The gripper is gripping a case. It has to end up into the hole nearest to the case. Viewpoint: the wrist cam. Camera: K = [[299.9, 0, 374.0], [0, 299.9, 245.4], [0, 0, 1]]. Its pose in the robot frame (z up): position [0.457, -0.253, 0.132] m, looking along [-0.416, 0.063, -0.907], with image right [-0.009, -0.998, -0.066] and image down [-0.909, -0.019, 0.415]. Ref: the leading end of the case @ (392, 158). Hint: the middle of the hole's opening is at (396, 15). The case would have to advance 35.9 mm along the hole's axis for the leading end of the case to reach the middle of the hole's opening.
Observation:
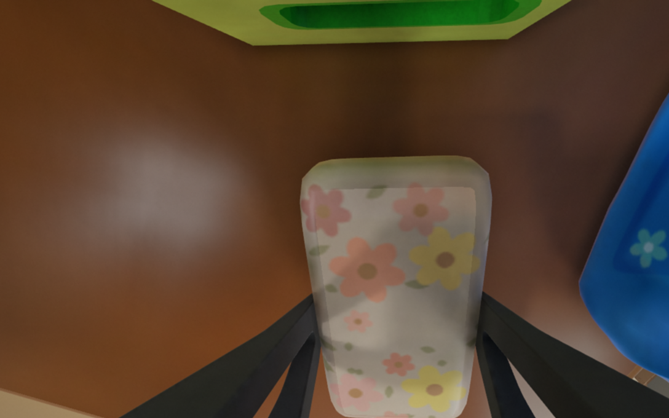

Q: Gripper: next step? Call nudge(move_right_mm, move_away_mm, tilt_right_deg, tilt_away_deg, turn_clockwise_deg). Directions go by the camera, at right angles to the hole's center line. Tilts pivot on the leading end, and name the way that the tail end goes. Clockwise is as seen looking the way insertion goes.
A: nudge(0.5, 4.9, -2, -1, -1)

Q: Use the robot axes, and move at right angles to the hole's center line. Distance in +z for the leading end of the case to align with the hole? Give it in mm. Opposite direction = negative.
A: -4.9

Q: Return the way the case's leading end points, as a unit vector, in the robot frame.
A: [1.00, 0.04, 0.02]

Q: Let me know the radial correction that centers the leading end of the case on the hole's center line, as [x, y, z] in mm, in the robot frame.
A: [0.0, -0.5, -4.9]

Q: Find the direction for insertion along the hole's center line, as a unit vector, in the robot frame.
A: [1.00, 0.00, 0.00]

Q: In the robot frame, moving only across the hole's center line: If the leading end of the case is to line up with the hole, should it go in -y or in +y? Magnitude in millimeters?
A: -y, 0.5 mm
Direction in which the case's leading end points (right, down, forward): [-0.05, -0.90, -0.43]
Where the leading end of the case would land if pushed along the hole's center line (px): (394, 10)
